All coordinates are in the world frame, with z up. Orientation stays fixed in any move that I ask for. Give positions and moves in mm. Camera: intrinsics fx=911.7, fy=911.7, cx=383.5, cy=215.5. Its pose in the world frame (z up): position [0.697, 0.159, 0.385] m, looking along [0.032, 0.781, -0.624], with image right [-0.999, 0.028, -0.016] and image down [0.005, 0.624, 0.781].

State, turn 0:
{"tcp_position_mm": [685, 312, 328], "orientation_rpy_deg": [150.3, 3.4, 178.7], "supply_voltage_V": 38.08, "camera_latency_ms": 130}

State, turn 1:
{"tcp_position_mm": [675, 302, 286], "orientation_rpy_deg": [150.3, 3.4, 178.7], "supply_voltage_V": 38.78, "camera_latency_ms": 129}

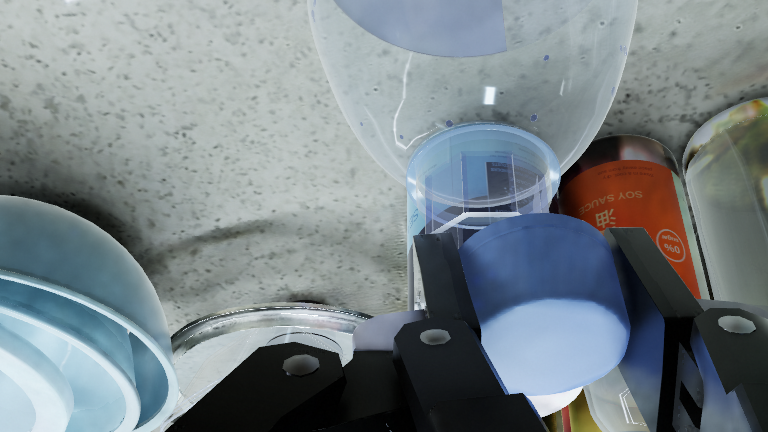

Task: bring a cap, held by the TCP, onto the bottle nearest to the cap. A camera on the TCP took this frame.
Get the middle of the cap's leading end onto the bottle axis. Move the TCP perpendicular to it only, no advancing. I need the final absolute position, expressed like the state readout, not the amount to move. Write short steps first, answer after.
Now at [675, 302, 286]
Move by [8, -1, 0]
x: 675 + 8 = 683
y: 302 - 1 = 301
z: 286 + 0 = 286
Answer: [683, 301, 286]
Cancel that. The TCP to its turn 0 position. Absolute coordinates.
[685, 312, 328]
